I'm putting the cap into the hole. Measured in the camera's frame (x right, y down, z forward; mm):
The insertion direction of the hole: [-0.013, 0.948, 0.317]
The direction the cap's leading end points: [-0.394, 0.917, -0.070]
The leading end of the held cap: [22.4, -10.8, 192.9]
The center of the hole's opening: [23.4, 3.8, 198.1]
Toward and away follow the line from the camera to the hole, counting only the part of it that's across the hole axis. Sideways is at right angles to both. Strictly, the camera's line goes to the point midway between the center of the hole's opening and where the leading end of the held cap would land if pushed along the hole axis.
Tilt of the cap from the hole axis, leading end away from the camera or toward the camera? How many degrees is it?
Toward, 25 degrees
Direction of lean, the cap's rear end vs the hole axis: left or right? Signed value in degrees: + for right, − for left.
20
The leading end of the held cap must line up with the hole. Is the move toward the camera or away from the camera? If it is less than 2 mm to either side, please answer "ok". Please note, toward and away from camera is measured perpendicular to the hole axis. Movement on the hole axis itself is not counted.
ok
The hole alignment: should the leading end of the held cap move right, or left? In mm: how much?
Right, 1 mm
